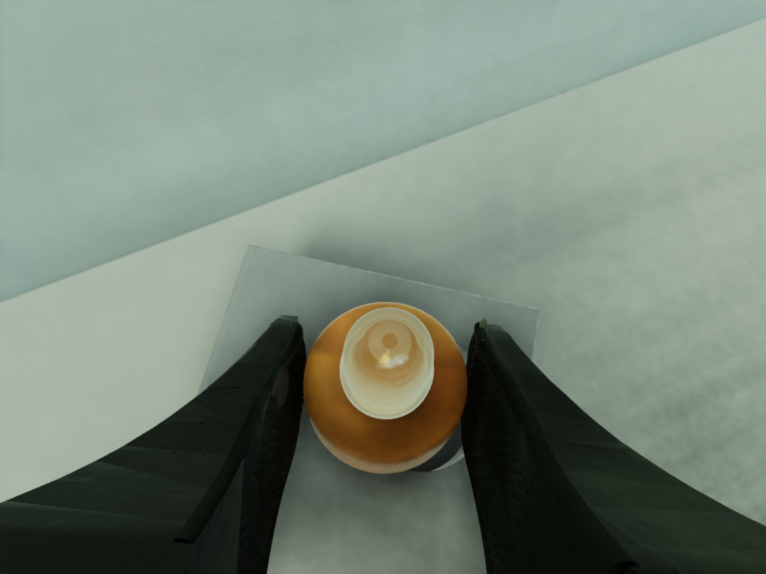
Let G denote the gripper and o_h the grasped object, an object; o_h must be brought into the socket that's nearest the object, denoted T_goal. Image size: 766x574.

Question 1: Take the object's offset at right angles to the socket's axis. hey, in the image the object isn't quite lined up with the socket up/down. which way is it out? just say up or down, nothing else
down

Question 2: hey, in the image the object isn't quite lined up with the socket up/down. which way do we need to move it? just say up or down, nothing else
up

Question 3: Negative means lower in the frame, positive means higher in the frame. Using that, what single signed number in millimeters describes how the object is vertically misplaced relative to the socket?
-1 mm

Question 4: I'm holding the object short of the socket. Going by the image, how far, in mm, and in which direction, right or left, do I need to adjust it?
9 mm, right

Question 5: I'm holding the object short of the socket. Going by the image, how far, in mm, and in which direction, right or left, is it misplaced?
9 mm, left

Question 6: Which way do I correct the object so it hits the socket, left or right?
right
